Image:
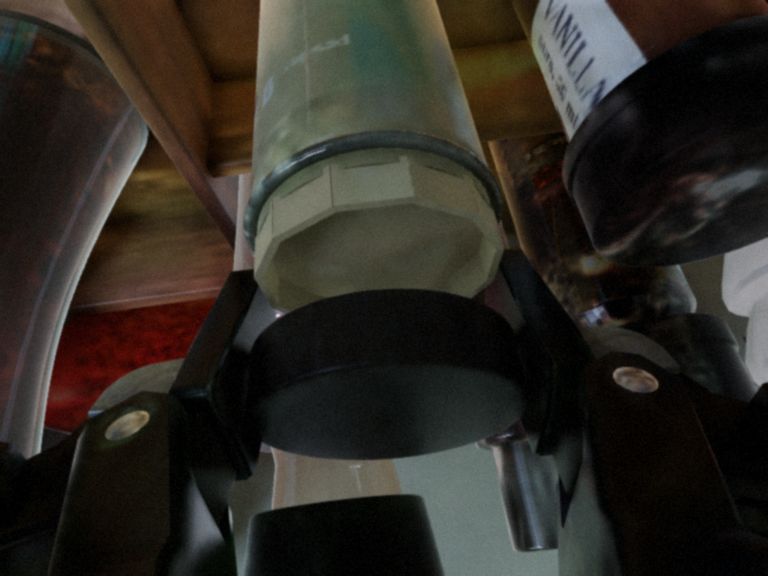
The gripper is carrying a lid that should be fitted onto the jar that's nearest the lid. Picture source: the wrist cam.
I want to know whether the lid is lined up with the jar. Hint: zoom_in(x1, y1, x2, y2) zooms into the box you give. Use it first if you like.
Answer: zoom_in(140, 100, 590, 550)
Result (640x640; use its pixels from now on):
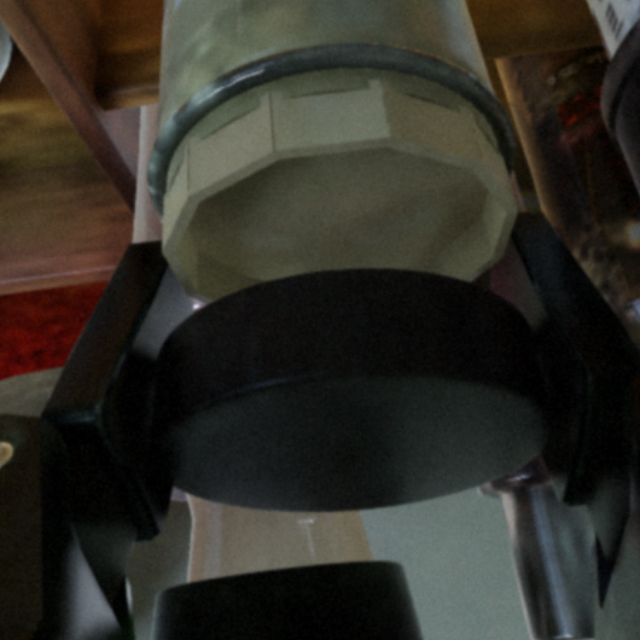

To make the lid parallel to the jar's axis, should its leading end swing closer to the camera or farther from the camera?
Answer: Closer

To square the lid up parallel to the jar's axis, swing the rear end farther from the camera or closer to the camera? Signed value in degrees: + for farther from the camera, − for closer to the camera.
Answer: 5.6

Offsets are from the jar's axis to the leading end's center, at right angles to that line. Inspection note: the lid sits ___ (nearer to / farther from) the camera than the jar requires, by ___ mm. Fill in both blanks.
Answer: Farther from, 12.8 mm

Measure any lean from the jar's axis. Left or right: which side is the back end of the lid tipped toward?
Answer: Left

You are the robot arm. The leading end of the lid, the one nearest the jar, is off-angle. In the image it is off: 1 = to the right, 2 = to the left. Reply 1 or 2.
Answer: 1

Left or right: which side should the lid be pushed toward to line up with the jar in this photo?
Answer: right

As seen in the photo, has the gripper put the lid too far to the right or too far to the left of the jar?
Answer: It has put it too far to the left.

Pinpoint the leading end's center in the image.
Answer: [346, 373]

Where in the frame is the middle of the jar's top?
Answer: [343, 255]

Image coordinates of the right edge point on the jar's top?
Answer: [514, 234]

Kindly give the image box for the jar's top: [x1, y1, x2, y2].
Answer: [168, 141, 514, 326]

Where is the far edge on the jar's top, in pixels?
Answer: [350, 325]

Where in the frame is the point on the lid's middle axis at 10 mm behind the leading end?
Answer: [352, 445]

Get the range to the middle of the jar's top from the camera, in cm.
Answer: 8.0 cm

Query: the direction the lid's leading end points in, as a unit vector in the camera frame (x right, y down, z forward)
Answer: [-0.07, -0.82, 0.57]

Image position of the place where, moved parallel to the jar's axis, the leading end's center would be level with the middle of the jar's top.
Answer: [338, 301]

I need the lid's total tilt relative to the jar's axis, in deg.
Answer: 6.0°
